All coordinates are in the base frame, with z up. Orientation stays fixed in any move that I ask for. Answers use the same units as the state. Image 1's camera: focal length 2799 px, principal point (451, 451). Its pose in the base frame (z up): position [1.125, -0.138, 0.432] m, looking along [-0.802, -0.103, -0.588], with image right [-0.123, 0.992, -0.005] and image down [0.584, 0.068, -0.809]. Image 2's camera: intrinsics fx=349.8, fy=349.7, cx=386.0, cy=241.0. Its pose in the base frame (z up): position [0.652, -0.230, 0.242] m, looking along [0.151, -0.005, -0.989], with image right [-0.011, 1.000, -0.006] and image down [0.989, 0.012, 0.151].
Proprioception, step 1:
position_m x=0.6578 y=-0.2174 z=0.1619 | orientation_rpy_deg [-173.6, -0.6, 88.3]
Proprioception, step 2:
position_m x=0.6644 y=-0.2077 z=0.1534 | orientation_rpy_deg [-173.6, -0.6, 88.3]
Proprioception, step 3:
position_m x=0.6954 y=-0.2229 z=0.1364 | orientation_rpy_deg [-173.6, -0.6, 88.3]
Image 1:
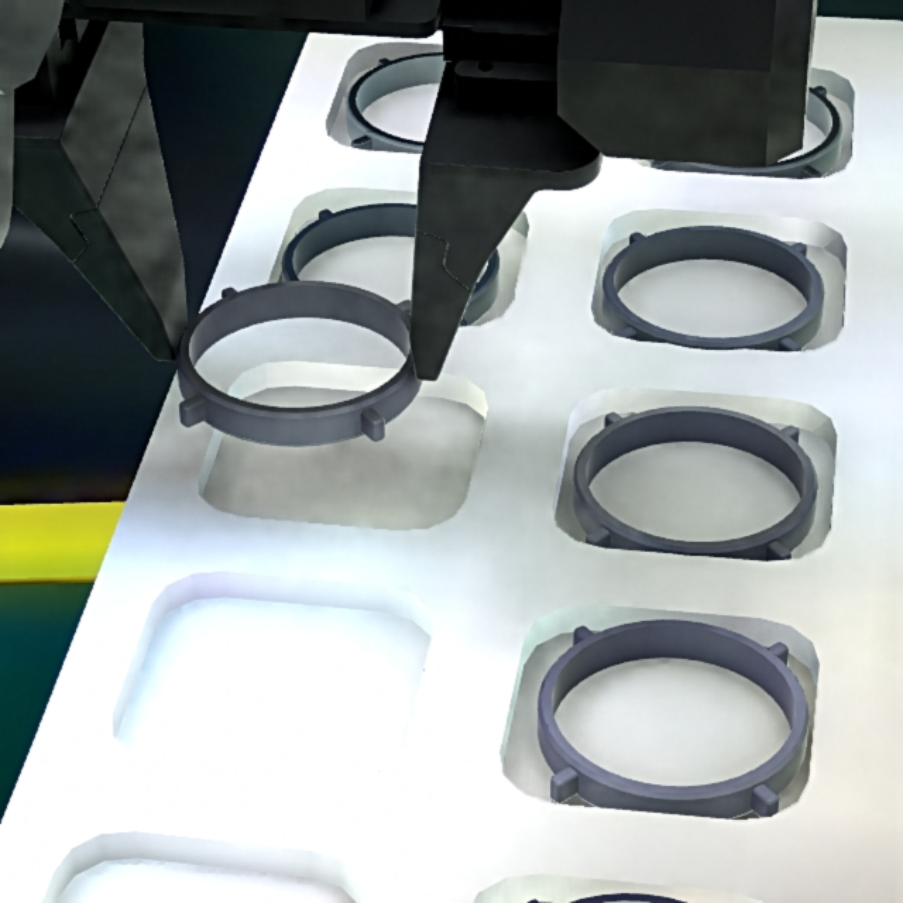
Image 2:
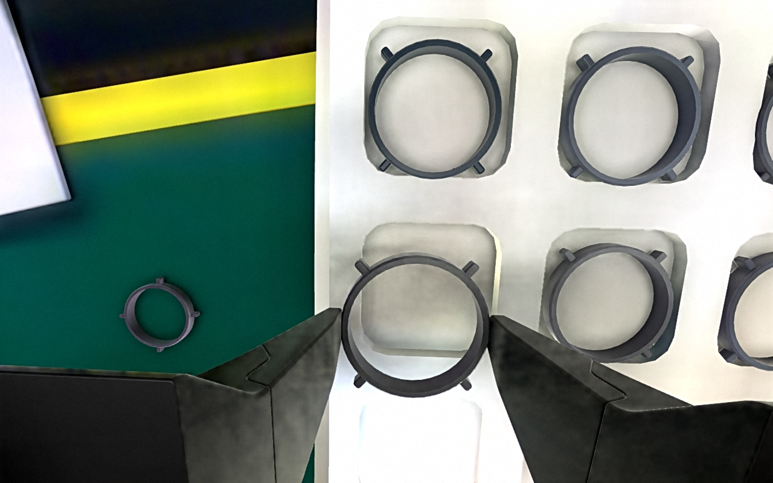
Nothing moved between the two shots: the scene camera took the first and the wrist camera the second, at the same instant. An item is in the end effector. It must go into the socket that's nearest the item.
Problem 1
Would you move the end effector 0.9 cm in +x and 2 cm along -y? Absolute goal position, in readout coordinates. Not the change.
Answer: x=0.7044 y=-0.2429 z=0.1364
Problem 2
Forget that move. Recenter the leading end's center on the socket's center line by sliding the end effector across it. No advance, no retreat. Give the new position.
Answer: x=0.6907 y=-0.2158 z=0.1364
